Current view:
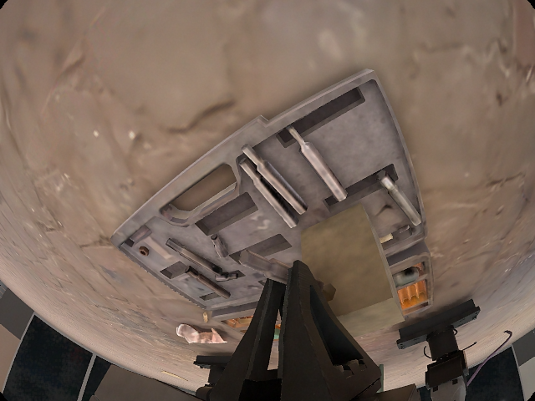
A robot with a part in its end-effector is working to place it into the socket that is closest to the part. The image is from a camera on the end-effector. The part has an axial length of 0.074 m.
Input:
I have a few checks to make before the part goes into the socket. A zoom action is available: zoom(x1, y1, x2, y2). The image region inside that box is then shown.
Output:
zoom(280, 240, 380, 340)
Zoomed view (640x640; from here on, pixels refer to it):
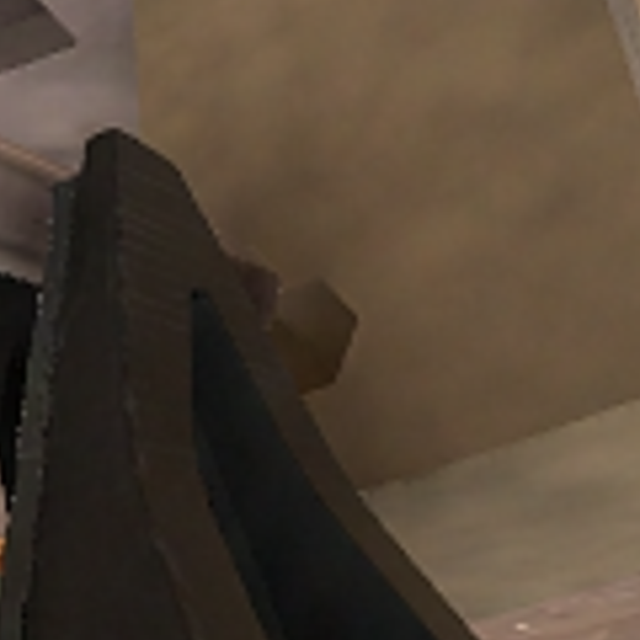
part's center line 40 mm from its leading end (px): (34, 218)
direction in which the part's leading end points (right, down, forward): [0.64, 0.46, 0.62]

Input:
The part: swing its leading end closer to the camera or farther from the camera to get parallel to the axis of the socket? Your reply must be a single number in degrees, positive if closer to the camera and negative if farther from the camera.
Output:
+11

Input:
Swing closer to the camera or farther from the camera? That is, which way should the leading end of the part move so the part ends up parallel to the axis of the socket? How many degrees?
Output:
closer, 11 degrees
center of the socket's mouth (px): (296, 340)
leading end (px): (242, 296)
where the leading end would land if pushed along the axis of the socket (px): (256, 309)

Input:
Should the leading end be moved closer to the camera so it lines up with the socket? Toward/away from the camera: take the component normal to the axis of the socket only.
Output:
yes

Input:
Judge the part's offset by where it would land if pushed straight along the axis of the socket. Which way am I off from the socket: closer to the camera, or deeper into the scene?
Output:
Deeper into the scene.

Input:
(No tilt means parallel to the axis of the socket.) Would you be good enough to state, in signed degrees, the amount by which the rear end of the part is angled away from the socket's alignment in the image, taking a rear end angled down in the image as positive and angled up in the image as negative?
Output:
+11°

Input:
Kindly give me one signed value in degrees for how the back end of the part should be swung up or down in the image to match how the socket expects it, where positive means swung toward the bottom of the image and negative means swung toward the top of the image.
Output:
-11°
